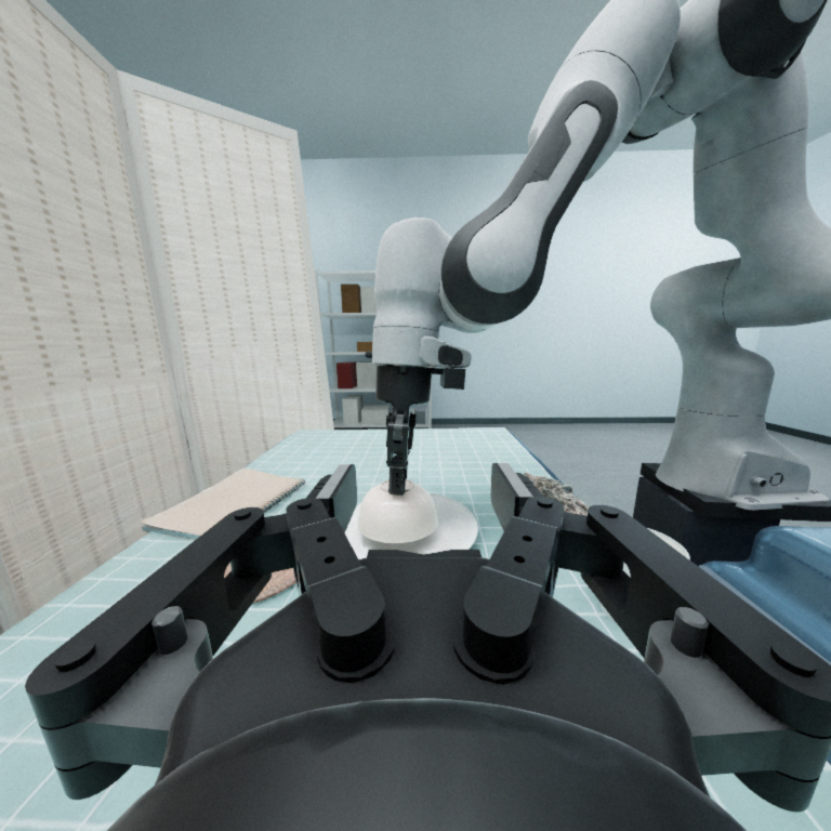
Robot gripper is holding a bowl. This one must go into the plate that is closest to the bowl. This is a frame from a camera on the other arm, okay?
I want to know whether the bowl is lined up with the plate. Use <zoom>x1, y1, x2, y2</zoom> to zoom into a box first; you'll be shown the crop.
<zoom>270, 420, 520, 670</zoom>
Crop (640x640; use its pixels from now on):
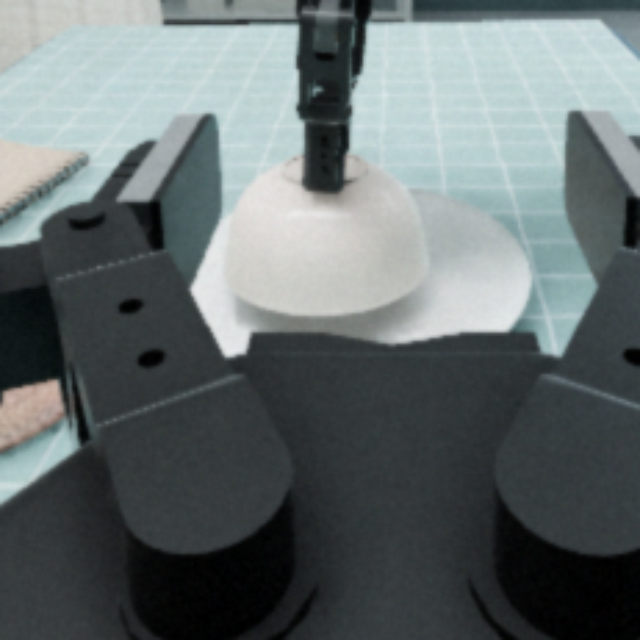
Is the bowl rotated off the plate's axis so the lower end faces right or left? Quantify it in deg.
0.5 degrees left
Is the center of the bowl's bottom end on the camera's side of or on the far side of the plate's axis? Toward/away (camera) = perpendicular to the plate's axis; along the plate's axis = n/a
camera's side
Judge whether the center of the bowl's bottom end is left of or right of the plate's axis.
left
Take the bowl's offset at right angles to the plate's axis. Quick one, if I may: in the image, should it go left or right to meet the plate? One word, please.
right
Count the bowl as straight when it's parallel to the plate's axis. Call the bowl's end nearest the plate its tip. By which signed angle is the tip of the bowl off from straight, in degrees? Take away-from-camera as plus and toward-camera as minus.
-4.8°
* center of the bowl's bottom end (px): (326, 261)
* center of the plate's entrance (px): (354, 265)
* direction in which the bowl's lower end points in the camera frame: [0.01, 0.99, 0.14]
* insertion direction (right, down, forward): [0.01, 0.98, 0.22]
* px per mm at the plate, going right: 1.7
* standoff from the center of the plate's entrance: 10 mm
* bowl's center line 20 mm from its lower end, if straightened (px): (325, 229)
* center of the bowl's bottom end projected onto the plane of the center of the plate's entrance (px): (326, 276)
